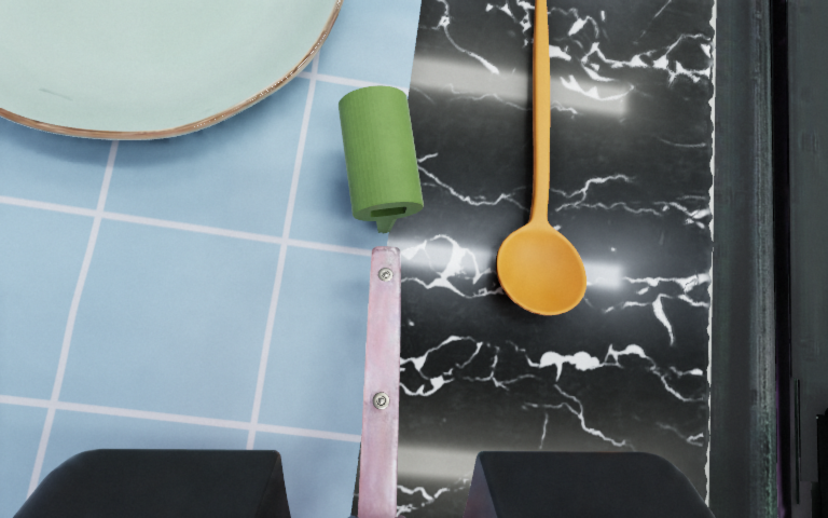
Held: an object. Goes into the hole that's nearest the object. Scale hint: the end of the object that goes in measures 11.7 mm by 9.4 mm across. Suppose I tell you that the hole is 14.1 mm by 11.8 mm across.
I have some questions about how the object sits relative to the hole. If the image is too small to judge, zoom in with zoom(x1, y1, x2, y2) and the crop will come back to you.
zoom(310, 190, 470, 350)
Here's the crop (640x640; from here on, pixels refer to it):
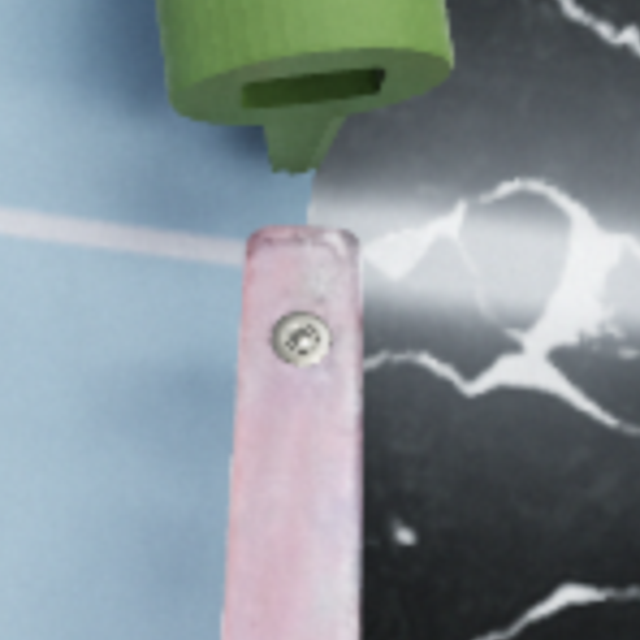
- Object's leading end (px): [304, 243]
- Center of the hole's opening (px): [312, 88]
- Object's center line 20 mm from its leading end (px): [298, 434]
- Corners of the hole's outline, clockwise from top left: [241, 82], [389, 64], [379, 95], [239, 111]
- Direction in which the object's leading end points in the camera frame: [0.00, -0.88, 0.47]
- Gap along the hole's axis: 0.0151 m
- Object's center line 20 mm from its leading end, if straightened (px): [333, 449]
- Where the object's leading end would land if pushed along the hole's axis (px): [283, 91]
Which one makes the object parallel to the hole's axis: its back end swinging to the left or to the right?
Right
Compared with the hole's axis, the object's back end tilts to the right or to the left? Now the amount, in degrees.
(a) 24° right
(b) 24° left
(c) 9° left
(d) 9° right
c
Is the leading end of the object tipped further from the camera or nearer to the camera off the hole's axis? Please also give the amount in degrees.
20° further
